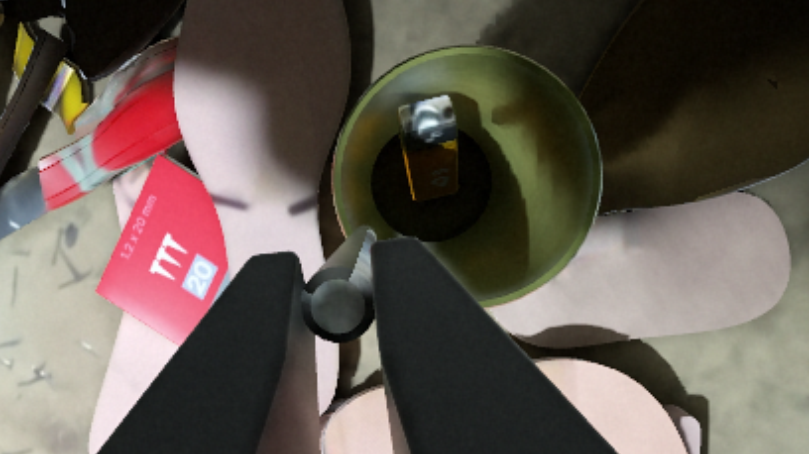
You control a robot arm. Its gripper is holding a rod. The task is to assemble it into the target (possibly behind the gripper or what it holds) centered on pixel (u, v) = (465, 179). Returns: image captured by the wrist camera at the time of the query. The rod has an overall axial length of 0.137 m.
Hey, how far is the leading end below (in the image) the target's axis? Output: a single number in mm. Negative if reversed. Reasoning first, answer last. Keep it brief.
Leading end at (364,236), target at (465,179)
Gap along the axis ≈ 11.9 mm
Pushed straight in, it lands at (365,233)
Its miss has a component of 54.8 px toward the bottom of the picture
Scale that way ≈ 3.58 px/mm
Offset = 54.8 / 3.58 = 15.3 mm
So: 15.3

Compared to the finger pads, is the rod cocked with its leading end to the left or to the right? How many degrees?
0°

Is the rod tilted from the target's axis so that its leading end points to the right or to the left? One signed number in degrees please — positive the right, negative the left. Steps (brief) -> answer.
Leading end at (364,236)
50 mm back along its center line: (361,246)
If it were straight, that would be at (362,252)
The difference has a component of 1.5 px to the left
At about 5.07 px/mm, that's 1.5 / 5.07 = 0.3 mm
Its rear end leans asin(0.3 / 50) = 0° that way
So: 0

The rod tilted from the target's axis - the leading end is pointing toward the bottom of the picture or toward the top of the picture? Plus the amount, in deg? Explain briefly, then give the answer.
Leading end at (364,236)
50 mm back along its center line: (361,246)
If it were straight, that would be at (362,252)
The difference has a component of 6.1 px toward the top of the picture
At about 5.04 px/mm, that's 6.1 / 5.04 = 1.2 mm
Its rear end leans asin(1.2 / 50) = 1° that way, so its leading end points toward the bottom of the picture
So: down, 1°

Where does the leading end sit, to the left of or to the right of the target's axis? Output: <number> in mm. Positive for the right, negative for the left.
-27.5

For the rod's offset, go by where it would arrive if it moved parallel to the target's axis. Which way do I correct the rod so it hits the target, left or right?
right

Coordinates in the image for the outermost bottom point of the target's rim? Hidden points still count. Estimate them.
(463,305)

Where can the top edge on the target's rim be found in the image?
(467,50)

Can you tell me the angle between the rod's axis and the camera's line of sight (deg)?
2°

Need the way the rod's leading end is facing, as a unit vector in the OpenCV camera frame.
[0.10, -0.04, 0.99]

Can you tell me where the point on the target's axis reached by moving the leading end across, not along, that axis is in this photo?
(471,178)
